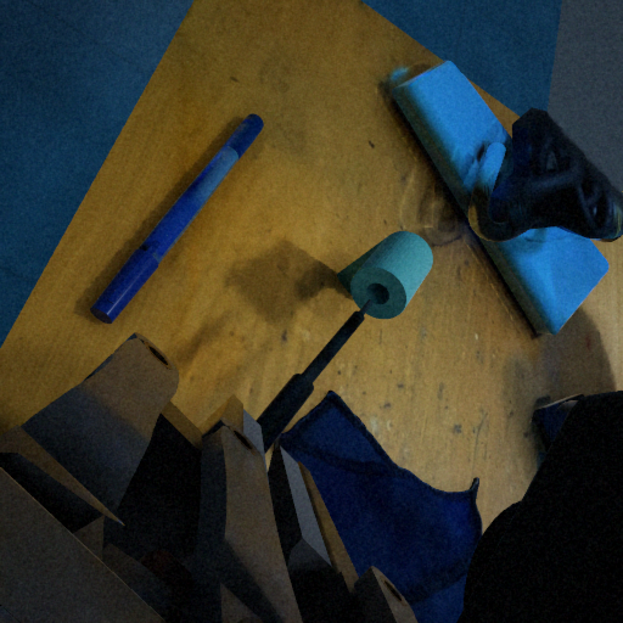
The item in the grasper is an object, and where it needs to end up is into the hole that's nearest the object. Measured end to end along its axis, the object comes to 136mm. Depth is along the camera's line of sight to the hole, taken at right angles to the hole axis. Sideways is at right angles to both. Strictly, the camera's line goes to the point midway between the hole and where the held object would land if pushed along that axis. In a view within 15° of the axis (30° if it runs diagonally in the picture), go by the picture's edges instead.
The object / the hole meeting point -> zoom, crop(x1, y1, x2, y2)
crop(300, 240, 430, 370)
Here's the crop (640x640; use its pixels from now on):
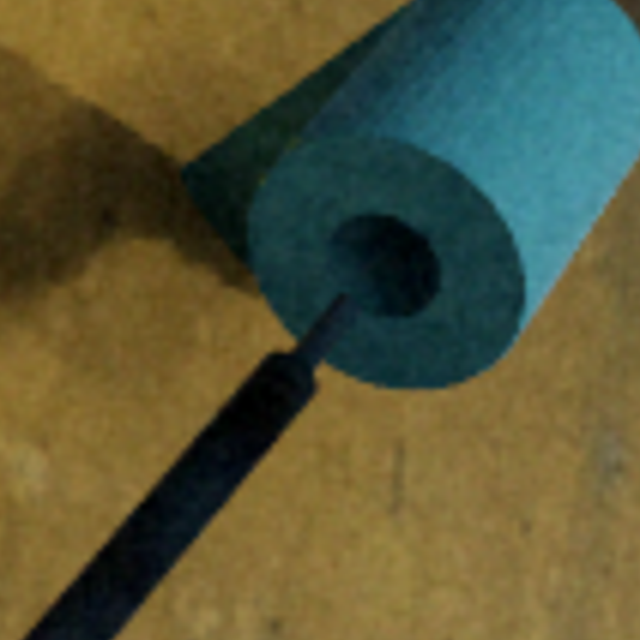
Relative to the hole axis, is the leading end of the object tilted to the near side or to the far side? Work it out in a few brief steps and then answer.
If it were straight, the object would be seen about 38° from end-on
It's seen about 47° from end-on
Its back end leans 47 - 38 = 9° to the far side, so its leading end points to the near side
Answer: Near side
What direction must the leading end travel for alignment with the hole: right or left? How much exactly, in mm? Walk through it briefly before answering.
Leading end at (348, 306), hole at (383, 265)
Gap along the axis ≈ 6.5 mm
Pushed straight in, it lands at (379, 265)
Its miss has a component of 3.5 px left
Scale that way ≈ 12.92 px/mm
Offset = 3.5 / 12.92 = 0.3 mm
Answer: Right, 0.3 mm
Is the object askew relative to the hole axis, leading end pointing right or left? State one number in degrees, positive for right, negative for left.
1
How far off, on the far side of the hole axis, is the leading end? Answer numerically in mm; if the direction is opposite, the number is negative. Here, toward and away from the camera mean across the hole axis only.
0.2
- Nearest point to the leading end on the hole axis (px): (351, 306)
